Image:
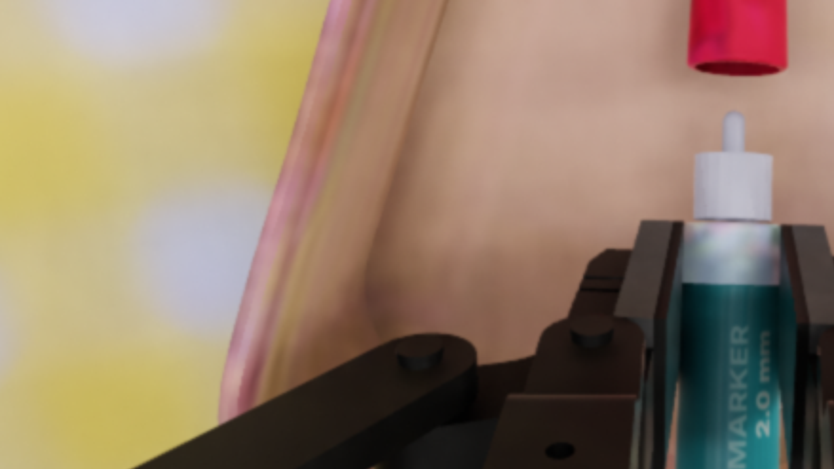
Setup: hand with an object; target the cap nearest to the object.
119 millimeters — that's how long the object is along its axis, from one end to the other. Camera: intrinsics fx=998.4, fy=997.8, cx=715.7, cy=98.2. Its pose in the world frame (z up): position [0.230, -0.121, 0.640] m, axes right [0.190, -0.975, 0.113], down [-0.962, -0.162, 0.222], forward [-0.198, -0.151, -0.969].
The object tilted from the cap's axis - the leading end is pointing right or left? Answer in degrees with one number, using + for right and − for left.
-0.5
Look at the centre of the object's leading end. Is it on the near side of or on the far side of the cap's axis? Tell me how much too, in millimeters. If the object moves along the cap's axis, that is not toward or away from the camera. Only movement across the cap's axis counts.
far side, 1.7 mm
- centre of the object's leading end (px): [734, 110]
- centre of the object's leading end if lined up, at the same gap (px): [735, 109]
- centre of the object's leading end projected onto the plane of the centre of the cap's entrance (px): [735, 69]
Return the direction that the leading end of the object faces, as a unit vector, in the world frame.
[0.92, 0.12, -0.36]
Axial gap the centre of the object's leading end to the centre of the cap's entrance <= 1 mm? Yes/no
no
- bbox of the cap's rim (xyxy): [694, 61, 779, 74]
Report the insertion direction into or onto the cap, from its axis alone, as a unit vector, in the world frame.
[0.93, 0.12, -0.34]
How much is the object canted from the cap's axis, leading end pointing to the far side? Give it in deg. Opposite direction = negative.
1.4
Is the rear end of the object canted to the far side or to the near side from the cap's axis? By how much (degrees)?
near side, 1.4°
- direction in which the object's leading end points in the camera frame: [0.02, -0.99, 0.15]
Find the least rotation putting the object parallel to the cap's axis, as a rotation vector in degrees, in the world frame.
[0, -1, 0]
